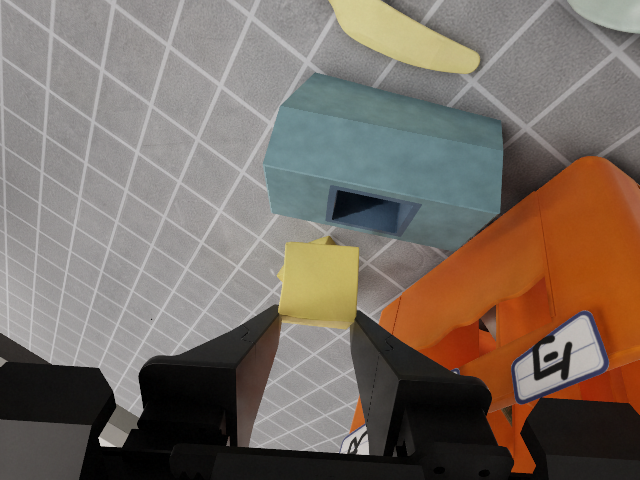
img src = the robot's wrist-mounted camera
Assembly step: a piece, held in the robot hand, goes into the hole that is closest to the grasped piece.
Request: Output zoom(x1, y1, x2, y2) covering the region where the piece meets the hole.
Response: zoom(250, 170, 480, 400)
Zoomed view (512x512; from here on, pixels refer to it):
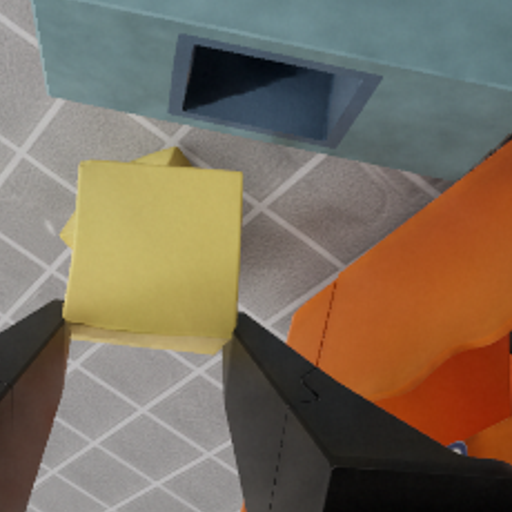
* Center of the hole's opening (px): (264, 96)
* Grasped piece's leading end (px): (156, 188)
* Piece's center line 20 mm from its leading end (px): (151, 275)
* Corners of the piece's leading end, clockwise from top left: (78, 157), (245, 170), (221, 215), (80, 204)
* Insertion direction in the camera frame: [0.20, -0.92, 0.34]
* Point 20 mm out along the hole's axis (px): (249, 177)
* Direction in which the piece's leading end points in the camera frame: [0.06, -0.94, 0.35]
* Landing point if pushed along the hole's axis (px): (177, 94)
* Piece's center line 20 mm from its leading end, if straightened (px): (137, 273)

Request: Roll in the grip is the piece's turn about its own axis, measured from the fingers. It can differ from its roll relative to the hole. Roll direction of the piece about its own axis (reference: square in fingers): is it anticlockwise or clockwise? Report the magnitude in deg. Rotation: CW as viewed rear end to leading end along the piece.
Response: 2° clockwise

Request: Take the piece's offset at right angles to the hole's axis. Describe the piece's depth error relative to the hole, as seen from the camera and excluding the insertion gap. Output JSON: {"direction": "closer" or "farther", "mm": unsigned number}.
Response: {"direction": "farther", "mm": 8.0}

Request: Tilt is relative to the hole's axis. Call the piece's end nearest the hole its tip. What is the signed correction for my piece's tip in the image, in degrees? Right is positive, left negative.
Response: 8°

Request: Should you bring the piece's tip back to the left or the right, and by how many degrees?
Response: The right, 8°

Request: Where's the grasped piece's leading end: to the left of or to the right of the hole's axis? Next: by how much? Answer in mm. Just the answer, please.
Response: 20.0 mm left

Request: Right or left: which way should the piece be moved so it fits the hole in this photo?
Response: right
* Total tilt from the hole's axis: 8°
